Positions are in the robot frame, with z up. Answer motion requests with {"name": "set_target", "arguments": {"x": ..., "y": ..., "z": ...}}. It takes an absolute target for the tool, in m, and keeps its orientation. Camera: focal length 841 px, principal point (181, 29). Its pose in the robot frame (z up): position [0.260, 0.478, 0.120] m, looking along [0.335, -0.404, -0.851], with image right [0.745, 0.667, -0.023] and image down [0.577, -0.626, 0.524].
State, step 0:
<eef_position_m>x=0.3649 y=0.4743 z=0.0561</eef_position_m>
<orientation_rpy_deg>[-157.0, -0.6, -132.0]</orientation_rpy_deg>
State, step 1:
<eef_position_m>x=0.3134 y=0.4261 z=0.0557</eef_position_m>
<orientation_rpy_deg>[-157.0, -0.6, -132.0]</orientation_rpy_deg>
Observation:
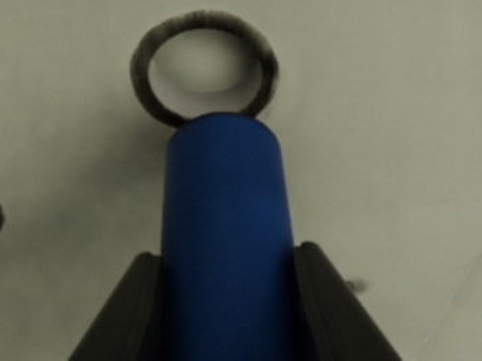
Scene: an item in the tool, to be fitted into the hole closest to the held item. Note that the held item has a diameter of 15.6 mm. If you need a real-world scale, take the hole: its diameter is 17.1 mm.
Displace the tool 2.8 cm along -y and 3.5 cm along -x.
{"name": "set_target", "arguments": {"x": 0.2784, "y": 0.3981, "z": 0.0557}}
